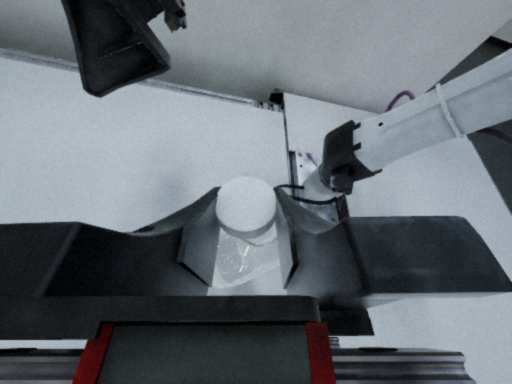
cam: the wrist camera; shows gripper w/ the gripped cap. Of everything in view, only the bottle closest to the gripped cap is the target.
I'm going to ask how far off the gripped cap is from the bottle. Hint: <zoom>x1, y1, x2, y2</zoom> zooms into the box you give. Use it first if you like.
<zoom>130, 160, 300, 330</zoom>
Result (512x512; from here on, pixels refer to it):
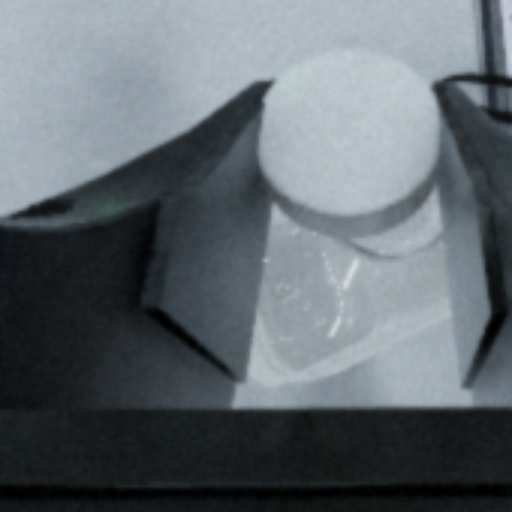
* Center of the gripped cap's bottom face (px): [351, 151]
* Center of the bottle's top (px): [400, 171]
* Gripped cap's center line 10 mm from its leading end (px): [348, 130]
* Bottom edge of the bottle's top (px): [401, 239]
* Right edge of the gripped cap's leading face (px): [441, 149]
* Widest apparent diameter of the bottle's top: 136 px
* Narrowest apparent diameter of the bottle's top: 123 px
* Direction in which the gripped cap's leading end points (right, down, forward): [0.02, 0.52, 0.86]
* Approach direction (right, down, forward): [-0.25, 0.42, 0.87]
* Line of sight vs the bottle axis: 25°
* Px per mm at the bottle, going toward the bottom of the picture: 3.7
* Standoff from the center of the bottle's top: 21 mm
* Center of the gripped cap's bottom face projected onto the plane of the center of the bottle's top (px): [333, 181]
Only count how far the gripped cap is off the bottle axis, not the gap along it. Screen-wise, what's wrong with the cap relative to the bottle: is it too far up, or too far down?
It's too far down on the screen.
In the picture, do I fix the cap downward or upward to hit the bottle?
Fix it upward in the picture.
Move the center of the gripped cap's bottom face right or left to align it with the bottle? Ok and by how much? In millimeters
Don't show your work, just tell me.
Right, 17 mm
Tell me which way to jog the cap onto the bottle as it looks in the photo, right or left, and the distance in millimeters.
Right, 17 millimeters
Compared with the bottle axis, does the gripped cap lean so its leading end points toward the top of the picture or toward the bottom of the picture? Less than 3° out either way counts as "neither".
Down
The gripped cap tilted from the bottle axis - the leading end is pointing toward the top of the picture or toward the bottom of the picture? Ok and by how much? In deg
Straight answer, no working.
Down, 6°
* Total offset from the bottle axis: 18 mm
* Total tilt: 16°
